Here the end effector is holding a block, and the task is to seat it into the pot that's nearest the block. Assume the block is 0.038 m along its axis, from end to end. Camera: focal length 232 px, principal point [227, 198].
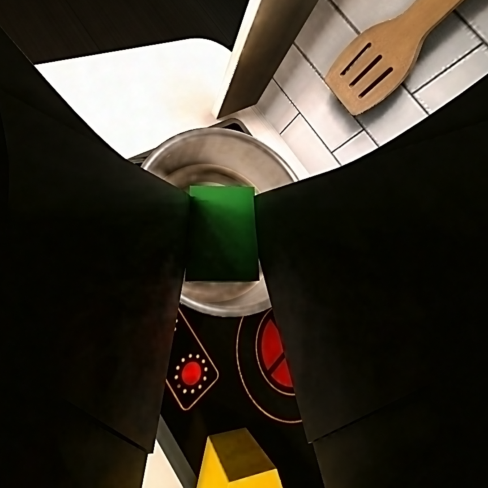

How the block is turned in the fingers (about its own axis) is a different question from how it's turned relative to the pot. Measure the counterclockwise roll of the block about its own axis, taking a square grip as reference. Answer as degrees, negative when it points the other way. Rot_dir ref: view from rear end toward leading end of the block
-1
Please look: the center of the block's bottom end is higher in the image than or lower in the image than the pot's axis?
lower
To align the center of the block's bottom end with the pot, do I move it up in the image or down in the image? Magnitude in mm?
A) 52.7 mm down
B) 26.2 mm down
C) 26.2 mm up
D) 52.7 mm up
C
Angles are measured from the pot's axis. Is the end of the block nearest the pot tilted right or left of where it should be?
right
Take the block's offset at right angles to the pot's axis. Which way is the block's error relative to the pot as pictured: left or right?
Left
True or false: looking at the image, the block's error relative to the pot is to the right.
False
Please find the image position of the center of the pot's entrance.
[233, 208]
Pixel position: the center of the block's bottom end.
[218, 246]
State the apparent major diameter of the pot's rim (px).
188 px
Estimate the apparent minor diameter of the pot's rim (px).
169 px
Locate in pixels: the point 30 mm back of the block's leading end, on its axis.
[221, 234]
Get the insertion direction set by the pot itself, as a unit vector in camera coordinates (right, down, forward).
[-0.32, 0.36, 0.88]
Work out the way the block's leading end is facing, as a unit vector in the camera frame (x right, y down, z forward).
[-0.07, 0.35, 0.93]
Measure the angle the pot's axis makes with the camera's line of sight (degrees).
28°
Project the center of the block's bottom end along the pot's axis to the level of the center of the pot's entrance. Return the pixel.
[213, 249]
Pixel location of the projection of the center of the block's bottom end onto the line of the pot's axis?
[238, 202]
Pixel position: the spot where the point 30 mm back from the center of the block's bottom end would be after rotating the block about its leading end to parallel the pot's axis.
[239, 233]
